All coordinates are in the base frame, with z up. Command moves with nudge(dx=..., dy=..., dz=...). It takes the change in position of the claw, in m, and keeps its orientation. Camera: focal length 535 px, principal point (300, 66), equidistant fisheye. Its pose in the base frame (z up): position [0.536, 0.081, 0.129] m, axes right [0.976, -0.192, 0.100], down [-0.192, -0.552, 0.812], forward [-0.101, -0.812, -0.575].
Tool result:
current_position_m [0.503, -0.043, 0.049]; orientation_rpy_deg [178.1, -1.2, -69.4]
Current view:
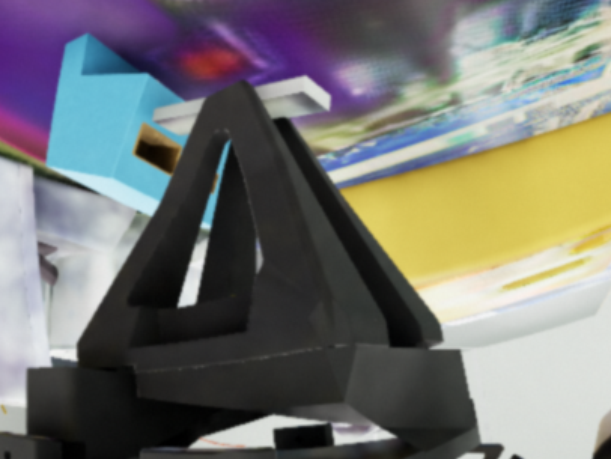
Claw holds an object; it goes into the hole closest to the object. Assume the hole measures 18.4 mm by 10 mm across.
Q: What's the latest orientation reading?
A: [178.1, -1.2, -69.4]
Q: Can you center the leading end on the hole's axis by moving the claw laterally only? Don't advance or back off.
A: nudge(dx=-0.002, dy=-0.004, dz=0.008)
